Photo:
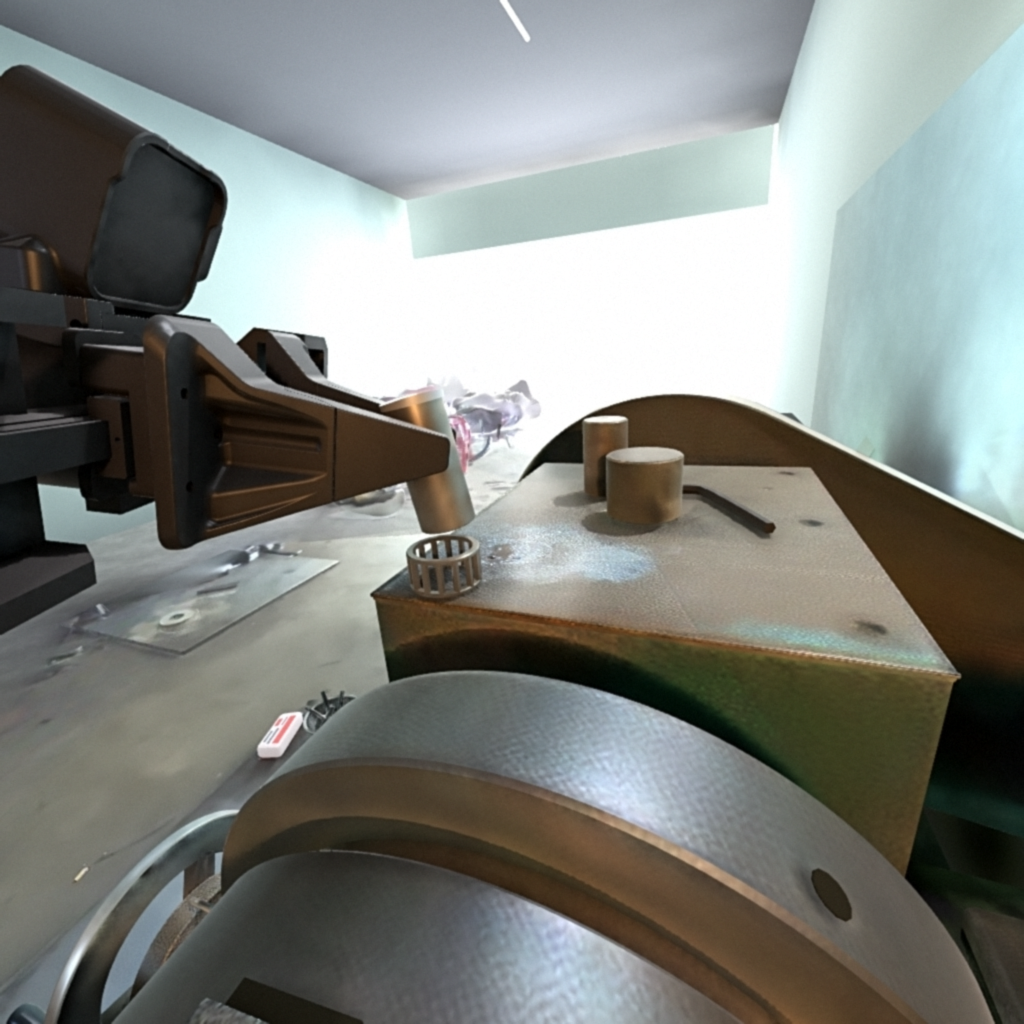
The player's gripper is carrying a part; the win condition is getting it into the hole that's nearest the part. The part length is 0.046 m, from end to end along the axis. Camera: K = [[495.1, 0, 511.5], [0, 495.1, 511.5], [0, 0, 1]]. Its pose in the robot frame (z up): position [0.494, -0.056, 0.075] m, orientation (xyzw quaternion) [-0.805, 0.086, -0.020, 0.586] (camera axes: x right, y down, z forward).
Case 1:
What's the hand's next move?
Tilt the part's tail end 10° to the right and 3° toward the viewer, pivoting on its leading end. Shift the part 3 mm to the left and 10 mm toward the viewer. Then slide it straight in.

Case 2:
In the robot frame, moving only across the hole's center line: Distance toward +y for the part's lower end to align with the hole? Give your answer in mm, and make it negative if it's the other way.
-10

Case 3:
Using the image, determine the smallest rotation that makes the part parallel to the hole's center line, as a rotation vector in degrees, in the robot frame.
[3, 10, 0]

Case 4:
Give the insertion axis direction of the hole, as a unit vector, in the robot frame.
[0.00, 0.00, -1.00]
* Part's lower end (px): [448, 524]
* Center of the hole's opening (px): [442, 546]
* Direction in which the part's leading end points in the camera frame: [0.24, 0.93, 0.28]
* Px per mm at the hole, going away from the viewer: 1.1
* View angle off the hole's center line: 69°
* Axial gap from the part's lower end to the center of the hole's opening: 5 mm
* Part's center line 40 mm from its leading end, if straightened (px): [435, 409]
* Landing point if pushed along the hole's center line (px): [450, 535]
